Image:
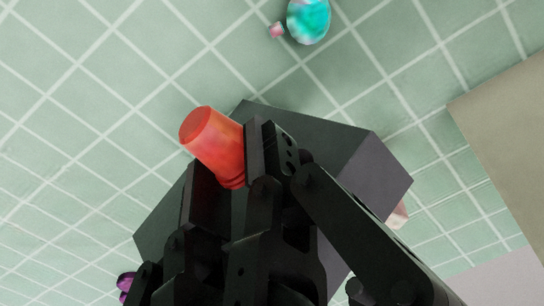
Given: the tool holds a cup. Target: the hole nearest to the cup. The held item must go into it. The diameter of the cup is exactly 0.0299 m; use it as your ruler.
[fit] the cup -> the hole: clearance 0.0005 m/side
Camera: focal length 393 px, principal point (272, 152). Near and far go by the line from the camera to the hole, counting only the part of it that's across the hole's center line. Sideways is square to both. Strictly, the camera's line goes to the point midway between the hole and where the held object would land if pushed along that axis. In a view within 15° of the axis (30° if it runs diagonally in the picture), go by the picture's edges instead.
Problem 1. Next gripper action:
Tilt the cup's back end 4° toward the top of the picture and 4° to the far side, pivoting on its leading end. Move the cup 8.5 mm toward the top of the picture and 2.0 mm to the near side. Then guide it straight in.

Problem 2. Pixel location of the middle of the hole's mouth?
(287, 174)

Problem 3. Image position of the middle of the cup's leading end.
(243, 160)

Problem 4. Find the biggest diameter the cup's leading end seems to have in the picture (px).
66

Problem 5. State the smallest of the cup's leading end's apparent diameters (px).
35

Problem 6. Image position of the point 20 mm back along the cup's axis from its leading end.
(211, 137)

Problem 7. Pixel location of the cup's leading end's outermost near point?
(257, 173)

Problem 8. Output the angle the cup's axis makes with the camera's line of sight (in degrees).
58

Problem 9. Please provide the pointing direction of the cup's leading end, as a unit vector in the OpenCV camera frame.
[0.64, 0.51, 0.57]

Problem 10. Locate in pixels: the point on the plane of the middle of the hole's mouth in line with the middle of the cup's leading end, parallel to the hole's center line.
(274, 186)

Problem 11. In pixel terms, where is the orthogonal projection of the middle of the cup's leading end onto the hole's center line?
(257, 148)
